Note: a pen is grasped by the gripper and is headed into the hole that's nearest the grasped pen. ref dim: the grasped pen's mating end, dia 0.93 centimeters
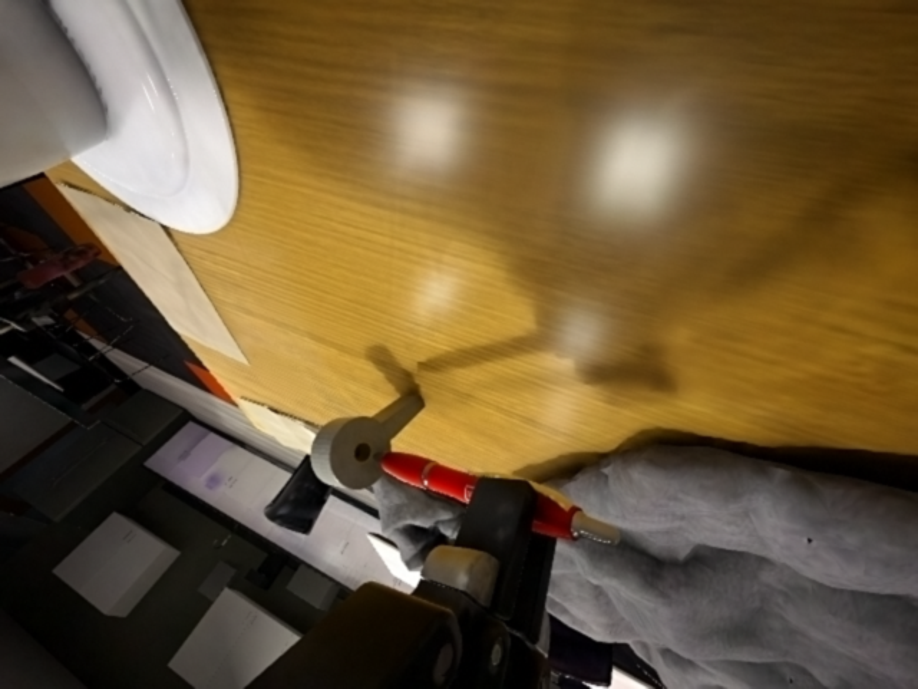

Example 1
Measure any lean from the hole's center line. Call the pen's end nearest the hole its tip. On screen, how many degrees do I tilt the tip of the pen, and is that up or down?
6°, down
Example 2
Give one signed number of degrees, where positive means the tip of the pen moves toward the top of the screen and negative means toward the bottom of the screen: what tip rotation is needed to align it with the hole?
-6
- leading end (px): (376, 456)
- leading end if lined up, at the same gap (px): (374, 453)
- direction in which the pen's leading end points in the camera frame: [-0.68, 0.07, 0.73]
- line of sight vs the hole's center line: 32 degrees
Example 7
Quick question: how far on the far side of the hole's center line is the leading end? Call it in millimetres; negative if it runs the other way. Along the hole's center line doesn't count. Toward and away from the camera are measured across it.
2
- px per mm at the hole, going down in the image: 1.8
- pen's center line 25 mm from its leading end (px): (400, 464)
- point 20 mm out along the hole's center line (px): (382, 453)
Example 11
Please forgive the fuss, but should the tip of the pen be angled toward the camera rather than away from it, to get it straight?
Yes
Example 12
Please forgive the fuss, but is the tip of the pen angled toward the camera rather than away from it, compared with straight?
No
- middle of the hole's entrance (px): (362, 452)
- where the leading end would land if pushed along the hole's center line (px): (364, 455)
